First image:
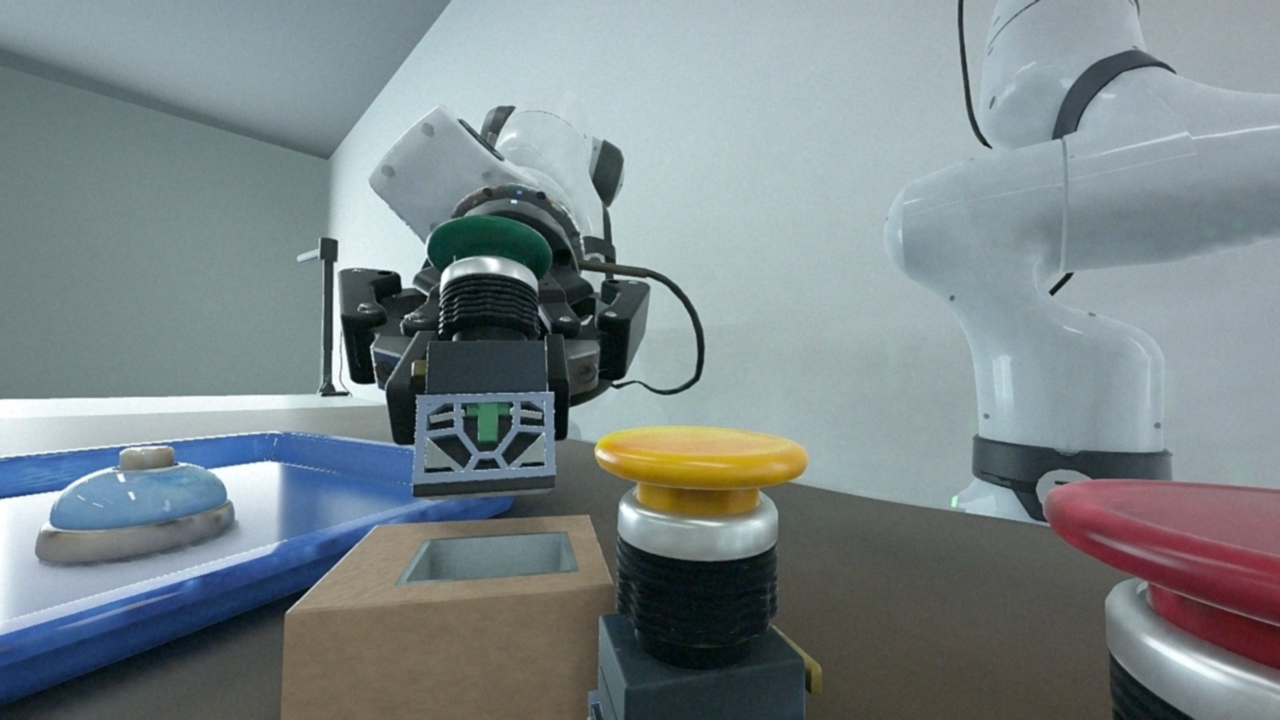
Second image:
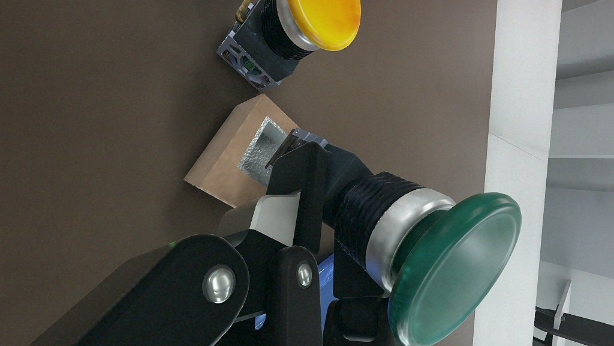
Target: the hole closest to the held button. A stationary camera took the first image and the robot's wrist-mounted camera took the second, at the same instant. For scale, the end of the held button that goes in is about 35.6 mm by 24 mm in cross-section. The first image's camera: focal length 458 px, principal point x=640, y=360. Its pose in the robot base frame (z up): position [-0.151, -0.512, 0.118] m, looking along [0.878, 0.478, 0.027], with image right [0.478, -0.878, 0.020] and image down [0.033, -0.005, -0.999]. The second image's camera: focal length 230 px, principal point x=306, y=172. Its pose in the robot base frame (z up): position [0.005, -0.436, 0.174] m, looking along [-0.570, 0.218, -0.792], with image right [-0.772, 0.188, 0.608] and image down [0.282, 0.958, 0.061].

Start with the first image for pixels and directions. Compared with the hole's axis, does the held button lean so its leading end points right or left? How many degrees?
right, 1 degree

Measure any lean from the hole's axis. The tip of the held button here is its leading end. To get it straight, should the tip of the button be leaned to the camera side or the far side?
Lean it 18° to the far side.

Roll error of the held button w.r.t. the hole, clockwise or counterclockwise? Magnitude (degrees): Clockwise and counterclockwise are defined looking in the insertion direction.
counterclockwise, 1 degree
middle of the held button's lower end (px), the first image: x=489, y=495
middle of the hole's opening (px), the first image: x=495, y=553
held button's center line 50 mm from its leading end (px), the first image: x=493, y=328
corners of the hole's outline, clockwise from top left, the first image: x=431, y=540, x=563, y=532, x=570, y=569, x=405, y=582
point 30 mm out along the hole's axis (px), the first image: x=498, y=445
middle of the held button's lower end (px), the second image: x=303, y=167
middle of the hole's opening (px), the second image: x=282, y=164
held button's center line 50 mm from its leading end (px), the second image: x=374, y=219
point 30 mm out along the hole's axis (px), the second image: x=318, y=166
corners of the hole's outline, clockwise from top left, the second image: x=268, y=120, x=316, y=163, x=295, y=203, x=239, y=165
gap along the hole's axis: 16 mm
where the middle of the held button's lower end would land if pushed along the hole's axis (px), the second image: x=285, y=166
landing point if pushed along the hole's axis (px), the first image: x=487, y=554

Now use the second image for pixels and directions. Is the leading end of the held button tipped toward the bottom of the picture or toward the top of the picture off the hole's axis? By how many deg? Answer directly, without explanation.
up, 16 degrees

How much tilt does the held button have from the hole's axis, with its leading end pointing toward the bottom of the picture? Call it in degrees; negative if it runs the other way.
-16
